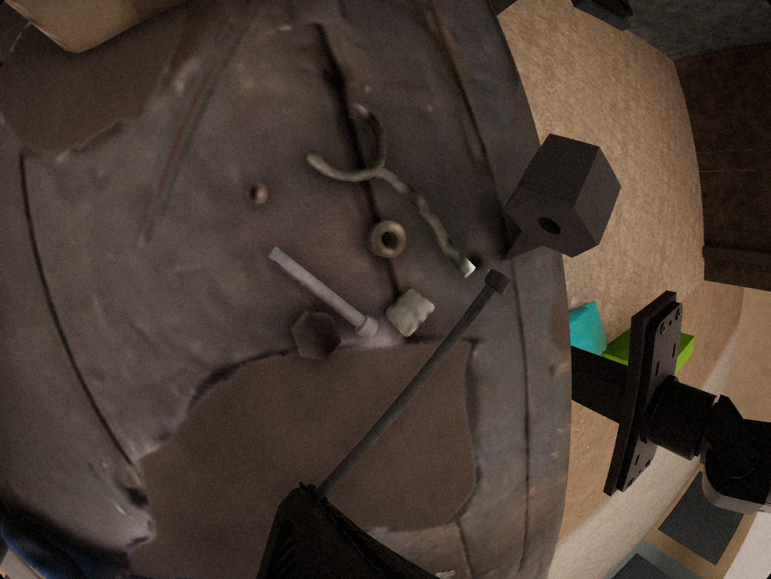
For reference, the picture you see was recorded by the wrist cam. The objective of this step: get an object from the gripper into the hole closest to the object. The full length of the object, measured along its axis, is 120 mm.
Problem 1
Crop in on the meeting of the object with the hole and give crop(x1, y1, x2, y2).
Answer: crop(430, 180, 620, 370)
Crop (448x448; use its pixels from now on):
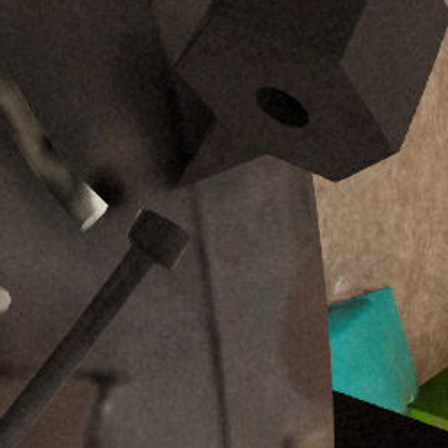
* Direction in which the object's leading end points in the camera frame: [0.60, -0.80, -0.03]
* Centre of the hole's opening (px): [281, 107]
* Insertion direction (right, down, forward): [0.56, -0.82, 0.08]
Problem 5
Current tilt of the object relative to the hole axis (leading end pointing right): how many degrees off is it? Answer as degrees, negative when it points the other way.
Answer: 4
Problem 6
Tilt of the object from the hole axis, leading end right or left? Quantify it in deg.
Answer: 4 degrees right
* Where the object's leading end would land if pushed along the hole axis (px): [246, 82]
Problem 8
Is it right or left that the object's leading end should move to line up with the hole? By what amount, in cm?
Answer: 0.6 cm right
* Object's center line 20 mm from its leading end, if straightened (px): [85, 356]
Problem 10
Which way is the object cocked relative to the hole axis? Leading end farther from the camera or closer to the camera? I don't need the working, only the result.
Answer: Closer
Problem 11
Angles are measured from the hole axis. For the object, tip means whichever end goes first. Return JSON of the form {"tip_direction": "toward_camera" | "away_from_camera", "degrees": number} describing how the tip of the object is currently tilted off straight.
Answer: {"tip_direction": "toward_camera", "degrees": 5}
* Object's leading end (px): [167, 222]
